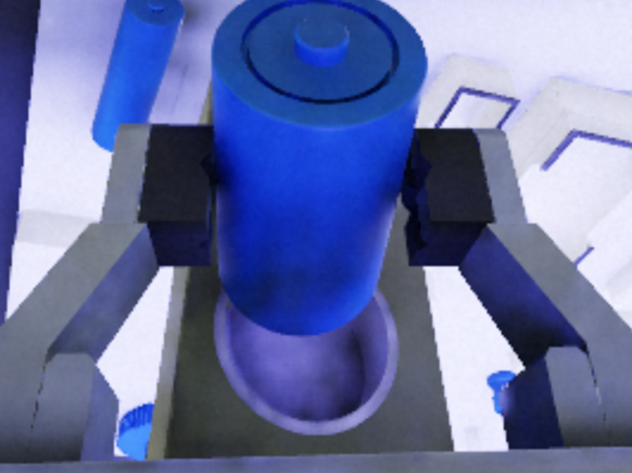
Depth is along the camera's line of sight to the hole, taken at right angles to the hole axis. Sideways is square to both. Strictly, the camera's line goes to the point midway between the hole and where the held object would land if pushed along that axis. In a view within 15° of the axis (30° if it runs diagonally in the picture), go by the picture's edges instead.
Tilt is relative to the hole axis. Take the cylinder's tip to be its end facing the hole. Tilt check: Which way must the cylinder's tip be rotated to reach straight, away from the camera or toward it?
The tip must be rotated 6° toward the camera.
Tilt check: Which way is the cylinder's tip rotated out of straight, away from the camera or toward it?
The tip is rotated 6° away from the camera.
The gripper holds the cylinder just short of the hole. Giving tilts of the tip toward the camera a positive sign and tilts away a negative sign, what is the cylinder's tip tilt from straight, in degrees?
-6°
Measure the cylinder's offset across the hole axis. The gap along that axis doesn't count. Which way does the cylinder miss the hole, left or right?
left
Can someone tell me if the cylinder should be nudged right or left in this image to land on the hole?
It should be nudged right.
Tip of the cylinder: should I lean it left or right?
Left.
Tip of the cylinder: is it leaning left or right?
Right.
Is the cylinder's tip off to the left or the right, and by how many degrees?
The right, 11°
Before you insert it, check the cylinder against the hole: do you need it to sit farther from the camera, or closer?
Closer
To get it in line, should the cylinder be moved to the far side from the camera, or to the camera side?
To the camera side, 5.0 mm.
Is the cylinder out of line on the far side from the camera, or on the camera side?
On the far side from the camera, 5.0 mm.
